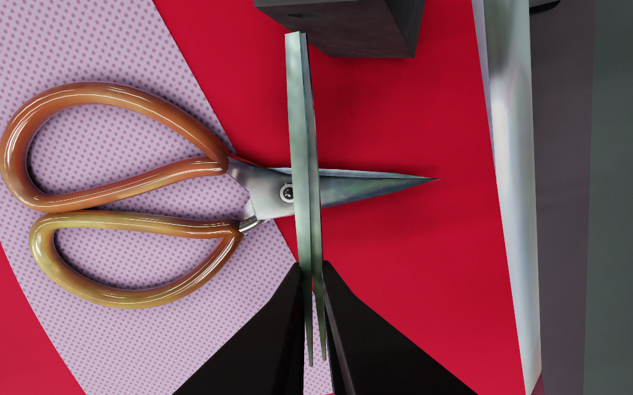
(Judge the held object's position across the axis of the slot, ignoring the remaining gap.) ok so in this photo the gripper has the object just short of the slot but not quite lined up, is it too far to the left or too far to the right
too far to the left
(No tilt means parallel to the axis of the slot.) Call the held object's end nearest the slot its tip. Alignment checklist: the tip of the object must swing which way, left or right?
right
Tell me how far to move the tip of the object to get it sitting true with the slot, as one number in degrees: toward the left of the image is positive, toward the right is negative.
-9°
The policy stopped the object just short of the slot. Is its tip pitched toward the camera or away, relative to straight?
Its tip is pitched away from the camera.
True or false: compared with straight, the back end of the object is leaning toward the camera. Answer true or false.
true
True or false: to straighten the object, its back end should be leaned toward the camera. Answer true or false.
false
